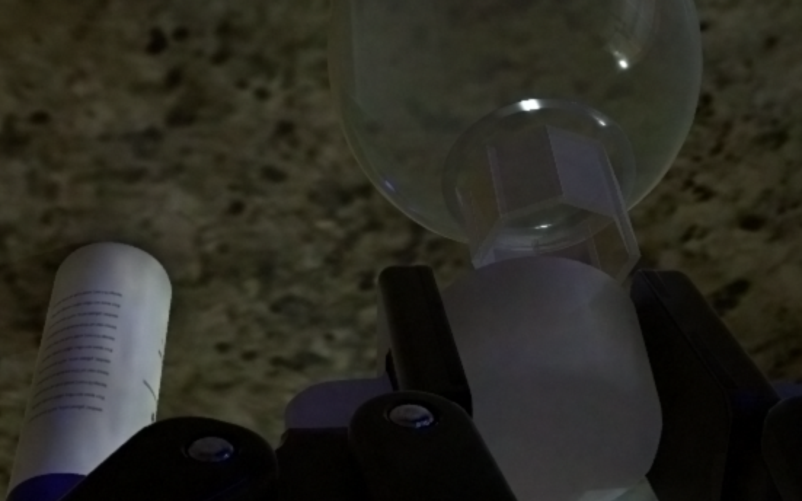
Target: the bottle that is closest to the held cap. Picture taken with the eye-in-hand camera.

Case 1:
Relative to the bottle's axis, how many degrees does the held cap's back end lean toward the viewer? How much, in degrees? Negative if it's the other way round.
+1
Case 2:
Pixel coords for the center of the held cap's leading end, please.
(526, 337)
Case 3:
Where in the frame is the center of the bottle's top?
(556, 259)
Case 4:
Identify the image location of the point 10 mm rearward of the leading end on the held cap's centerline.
(537, 394)
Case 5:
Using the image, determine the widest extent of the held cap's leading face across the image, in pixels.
222
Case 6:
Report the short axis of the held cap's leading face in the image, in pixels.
155
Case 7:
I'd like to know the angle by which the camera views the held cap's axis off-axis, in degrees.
45
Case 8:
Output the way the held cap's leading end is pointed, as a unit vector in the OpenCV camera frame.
[0.04, -0.62, 0.78]
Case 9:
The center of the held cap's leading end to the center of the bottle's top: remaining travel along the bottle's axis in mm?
15.0 mm
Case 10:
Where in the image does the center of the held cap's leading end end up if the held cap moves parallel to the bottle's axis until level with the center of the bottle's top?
(511, 259)
